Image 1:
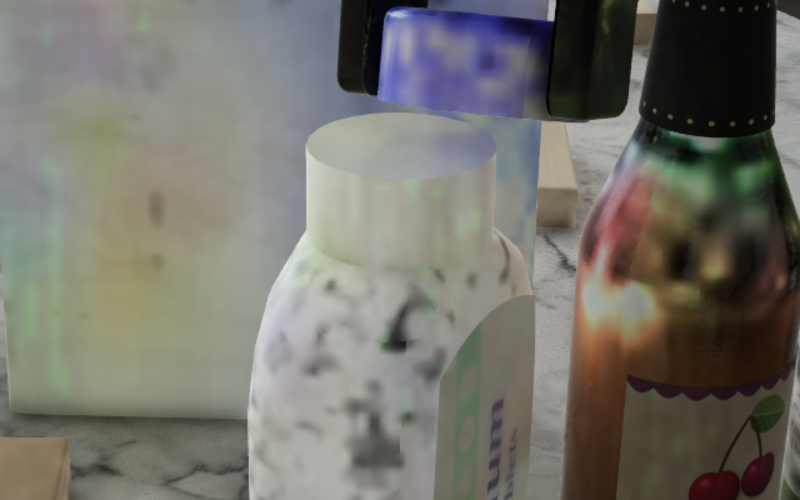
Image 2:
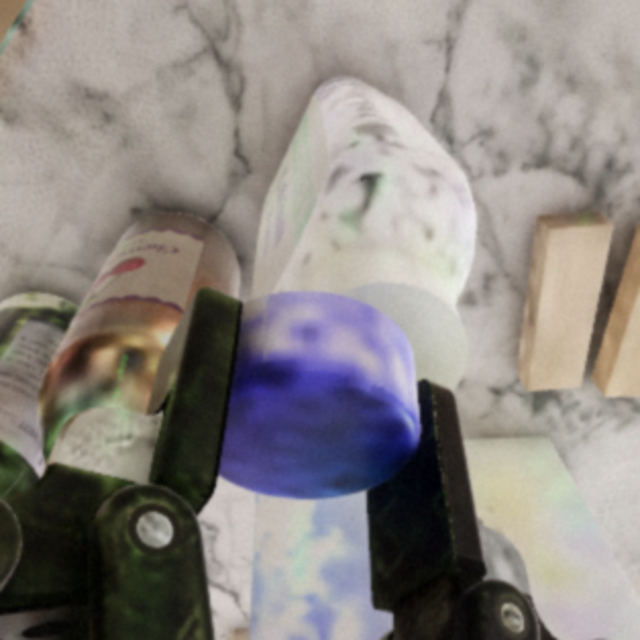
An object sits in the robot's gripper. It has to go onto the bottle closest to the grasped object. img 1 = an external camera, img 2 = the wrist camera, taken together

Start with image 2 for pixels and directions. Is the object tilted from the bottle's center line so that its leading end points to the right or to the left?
Right
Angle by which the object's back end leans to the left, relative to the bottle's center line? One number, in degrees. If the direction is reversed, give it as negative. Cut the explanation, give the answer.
6
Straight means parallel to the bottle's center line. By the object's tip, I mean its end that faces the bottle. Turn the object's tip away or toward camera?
away
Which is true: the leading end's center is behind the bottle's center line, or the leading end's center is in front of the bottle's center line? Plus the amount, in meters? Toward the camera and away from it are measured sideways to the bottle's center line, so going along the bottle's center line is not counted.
In front, 0.0070 m
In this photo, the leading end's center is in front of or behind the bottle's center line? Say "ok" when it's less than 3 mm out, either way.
In front
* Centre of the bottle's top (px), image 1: (401, 143)
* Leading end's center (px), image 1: (483, 111)
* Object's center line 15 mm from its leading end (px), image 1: (491, 30)
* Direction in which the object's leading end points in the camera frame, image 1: [-0.10, 0.99, 0.11]
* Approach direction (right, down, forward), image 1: [-0.03, 0.91, 0.41]
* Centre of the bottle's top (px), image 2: (380, 364)
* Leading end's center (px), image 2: (306, 368)
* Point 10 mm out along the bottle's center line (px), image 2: (386, 392)
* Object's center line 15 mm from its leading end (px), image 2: (303, 435)
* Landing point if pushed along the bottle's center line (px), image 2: (305, 344)
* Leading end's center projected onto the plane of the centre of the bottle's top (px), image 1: (481, 156)
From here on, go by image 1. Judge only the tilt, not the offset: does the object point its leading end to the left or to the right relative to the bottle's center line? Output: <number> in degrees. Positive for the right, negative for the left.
-3
